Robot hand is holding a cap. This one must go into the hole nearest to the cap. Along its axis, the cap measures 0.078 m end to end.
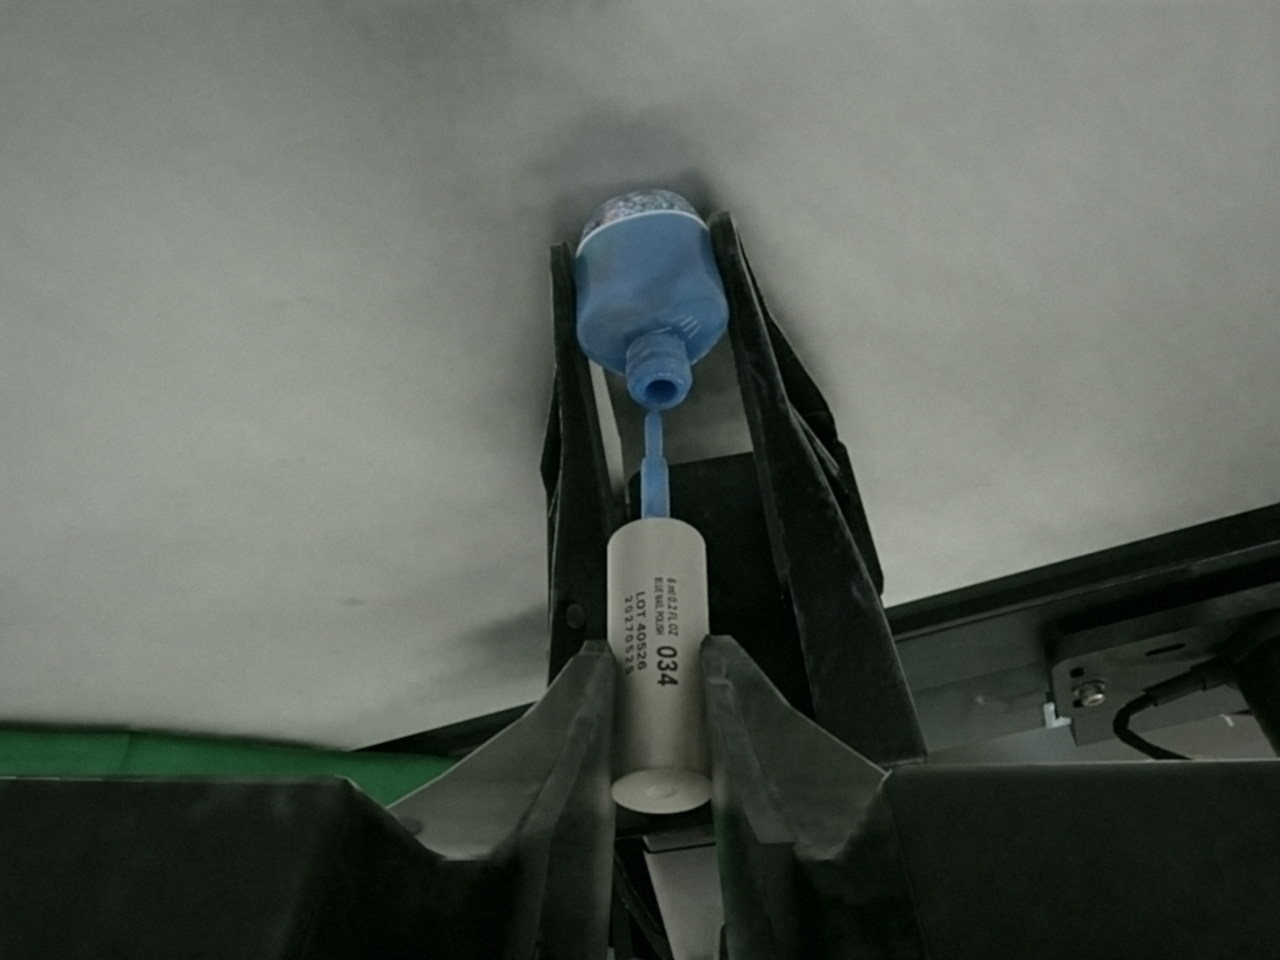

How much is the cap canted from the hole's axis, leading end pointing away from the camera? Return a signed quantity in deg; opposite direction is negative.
+4.7
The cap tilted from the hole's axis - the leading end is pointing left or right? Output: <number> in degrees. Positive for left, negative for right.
-4.1
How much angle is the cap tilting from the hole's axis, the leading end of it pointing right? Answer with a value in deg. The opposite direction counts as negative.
+4.1
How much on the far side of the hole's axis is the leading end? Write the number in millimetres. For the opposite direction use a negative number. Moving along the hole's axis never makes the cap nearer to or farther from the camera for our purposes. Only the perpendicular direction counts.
+4.1
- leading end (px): (653, 412)
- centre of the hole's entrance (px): (660, 391)
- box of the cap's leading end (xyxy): [646, 407, 660, 418]
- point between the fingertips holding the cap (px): (658, 632)
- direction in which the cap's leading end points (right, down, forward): [-0.01, -0.73, 0.68]
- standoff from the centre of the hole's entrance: 1.5 mm
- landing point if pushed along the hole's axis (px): (652, 407)
